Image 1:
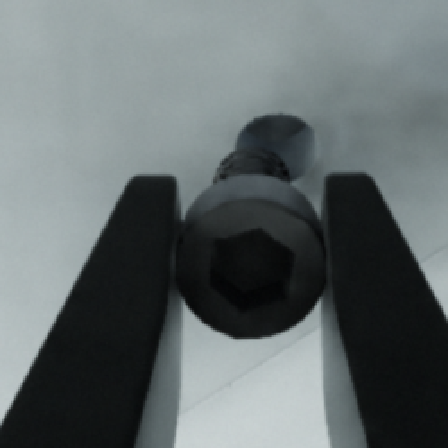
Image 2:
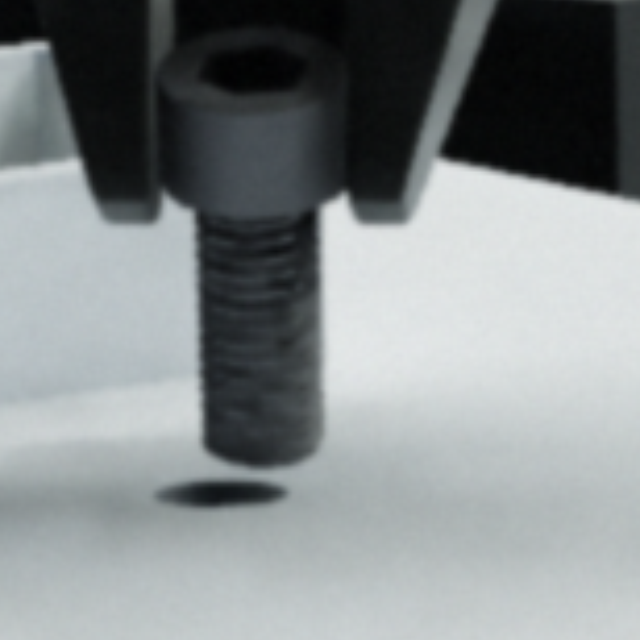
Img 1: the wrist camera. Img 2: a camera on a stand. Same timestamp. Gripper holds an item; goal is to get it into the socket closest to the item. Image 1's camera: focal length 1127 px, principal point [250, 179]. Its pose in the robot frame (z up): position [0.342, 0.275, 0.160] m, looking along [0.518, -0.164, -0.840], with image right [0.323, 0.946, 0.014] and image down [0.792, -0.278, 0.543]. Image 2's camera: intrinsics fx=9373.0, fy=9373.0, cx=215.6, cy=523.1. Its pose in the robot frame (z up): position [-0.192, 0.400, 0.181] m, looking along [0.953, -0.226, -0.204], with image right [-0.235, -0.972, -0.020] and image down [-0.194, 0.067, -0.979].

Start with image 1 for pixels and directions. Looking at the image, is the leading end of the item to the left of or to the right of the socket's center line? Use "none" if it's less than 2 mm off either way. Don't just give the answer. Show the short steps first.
Leading end at [252, 182], socket at [277, 150]
Gap along the axis ≈ 2.9 mm
Pushed straight in, it lands at [251, 168]
Its miss has a component of 26.1 px left
Scale that way ≈ 9.09 px/mm
Offset = 26.1 / 9.09 = 2.9 mm
Final answer: left
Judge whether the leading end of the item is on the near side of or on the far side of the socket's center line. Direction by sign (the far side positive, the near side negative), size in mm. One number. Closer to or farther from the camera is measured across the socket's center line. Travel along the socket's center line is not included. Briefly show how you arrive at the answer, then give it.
Image 1: leading end at [252, 182], socket at [277, 150]
Image 2: leading end at [263, 442], socket at [220, 492]
Let g be the gap along the axis, d the offset away from image 1's camera, and s the offset to the right in image 1
s ≈ -2.9 mm
In image 1 it looks 3.3 mm out along the axis: 0.52 g + 0.85 d + 0.02 s = 3.3
In image 2 it looks 3.3 mm out along the axis: 0.98 g + 0.2 d + 0.01 s = 3.3
Solving: g = 3.0 mm, d = 2.1 mm
Final answer: 2.1
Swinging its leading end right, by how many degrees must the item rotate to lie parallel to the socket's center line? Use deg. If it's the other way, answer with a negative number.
0
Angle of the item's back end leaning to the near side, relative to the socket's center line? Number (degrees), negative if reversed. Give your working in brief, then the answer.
Leading end at [252, 182]
20 mm back along its center line: [251, 240]
If it were straight, that would be at [255, 299]
The difference has a component of 52.6 px to the near side
At about 8.62 px/mm, that's 52.6 / 8.62 = 6.1 mm
Its back end leans asin(6.1 / 20) = 18° that way, so its leading end points to the far side
Final answer: 18
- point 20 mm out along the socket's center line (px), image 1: [284, 260]
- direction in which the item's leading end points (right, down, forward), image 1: [0.00, -0.26, 0.97]
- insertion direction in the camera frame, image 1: [-0.01, -0.54, 0.84]
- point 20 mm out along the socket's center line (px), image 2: [213, 197]
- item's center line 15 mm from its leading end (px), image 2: [257, 244]
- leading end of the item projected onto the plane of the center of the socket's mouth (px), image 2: [264, 485]
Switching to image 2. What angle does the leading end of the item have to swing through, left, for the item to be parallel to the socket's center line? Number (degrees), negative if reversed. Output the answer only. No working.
1
